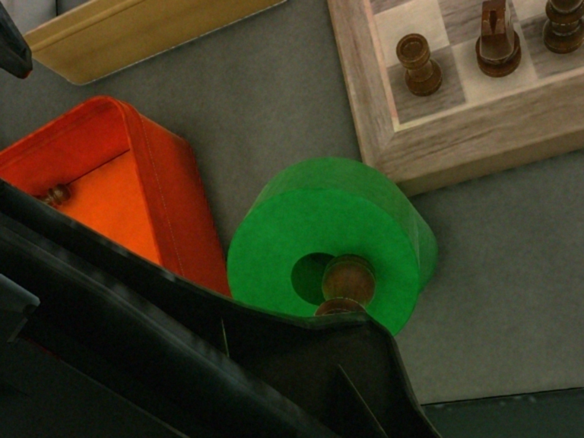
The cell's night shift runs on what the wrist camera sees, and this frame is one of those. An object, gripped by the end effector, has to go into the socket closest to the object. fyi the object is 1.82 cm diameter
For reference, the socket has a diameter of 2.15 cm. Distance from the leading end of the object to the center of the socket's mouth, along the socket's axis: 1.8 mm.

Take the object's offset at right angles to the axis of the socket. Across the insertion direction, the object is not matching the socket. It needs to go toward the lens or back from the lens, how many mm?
Back from the lens, 4.9 mm.
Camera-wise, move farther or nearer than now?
Farther
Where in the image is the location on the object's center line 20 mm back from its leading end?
(344, 306)
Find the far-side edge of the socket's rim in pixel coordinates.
(315, 305)
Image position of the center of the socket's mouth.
(320, 279)
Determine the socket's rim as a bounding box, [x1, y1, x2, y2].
[290, 252, 350, 306]
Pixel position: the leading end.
(350, 276)
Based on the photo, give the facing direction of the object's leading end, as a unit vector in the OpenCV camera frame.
[0.18, -0.39, 0.90]
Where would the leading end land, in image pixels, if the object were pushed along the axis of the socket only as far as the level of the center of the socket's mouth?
(351, 274)
